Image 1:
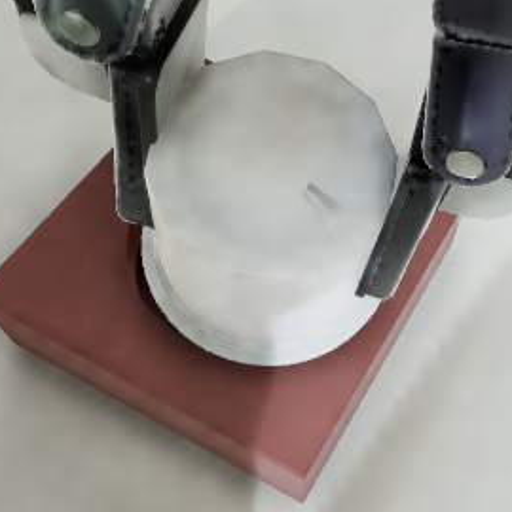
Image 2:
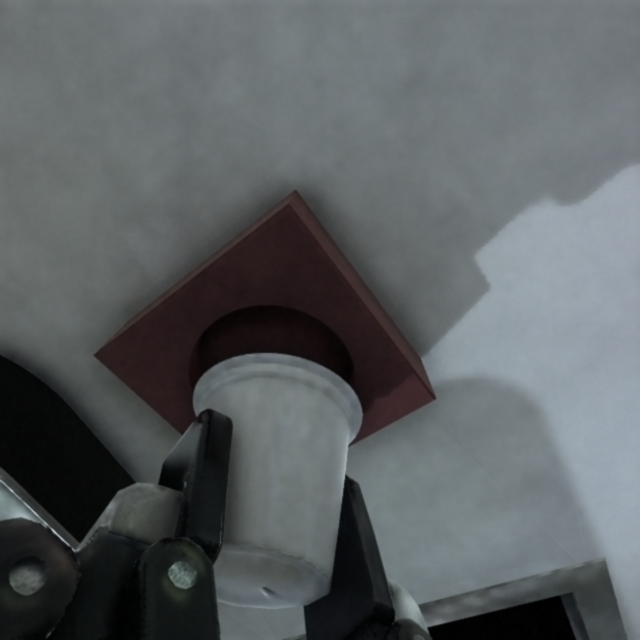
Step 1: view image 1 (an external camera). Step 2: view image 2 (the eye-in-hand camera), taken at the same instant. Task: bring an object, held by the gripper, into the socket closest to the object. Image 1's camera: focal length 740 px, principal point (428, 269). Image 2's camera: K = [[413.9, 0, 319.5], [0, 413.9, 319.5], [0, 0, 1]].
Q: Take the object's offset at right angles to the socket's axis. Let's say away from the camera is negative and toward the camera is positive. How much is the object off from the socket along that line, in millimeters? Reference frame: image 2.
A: -5.6 mm
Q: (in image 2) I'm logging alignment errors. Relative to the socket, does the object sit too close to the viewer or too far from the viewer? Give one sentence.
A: It sits too far from the viewer.
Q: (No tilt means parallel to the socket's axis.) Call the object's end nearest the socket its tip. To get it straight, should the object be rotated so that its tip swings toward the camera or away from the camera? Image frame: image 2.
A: Away from the camera
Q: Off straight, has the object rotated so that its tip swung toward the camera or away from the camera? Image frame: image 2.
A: Toward the camera
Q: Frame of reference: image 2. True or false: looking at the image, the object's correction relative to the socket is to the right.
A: False
